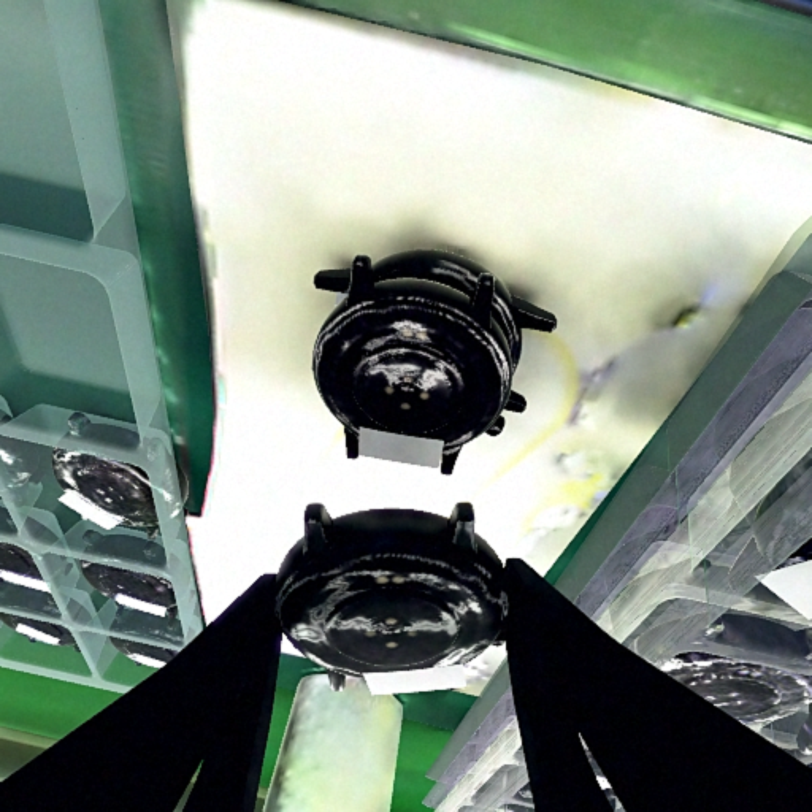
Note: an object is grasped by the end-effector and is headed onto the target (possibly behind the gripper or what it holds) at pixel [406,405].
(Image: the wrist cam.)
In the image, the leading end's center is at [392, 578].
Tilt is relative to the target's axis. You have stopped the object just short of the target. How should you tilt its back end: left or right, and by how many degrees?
Left, 7.8°

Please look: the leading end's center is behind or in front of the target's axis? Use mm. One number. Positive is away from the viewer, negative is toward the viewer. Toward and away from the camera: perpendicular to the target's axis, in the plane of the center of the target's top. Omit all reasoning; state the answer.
19

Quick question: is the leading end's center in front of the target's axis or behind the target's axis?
Behind

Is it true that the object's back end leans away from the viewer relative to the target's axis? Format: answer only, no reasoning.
No

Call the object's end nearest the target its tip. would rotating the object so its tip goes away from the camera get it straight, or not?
no

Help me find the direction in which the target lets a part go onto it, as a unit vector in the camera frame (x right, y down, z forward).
[0.14, -0.64, 0.76]

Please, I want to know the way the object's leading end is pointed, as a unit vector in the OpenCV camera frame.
[-0.01, -0.59, 0.81]

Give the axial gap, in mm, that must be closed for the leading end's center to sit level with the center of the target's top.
31 mm

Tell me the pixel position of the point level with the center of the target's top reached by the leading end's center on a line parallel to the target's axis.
[412, 467]
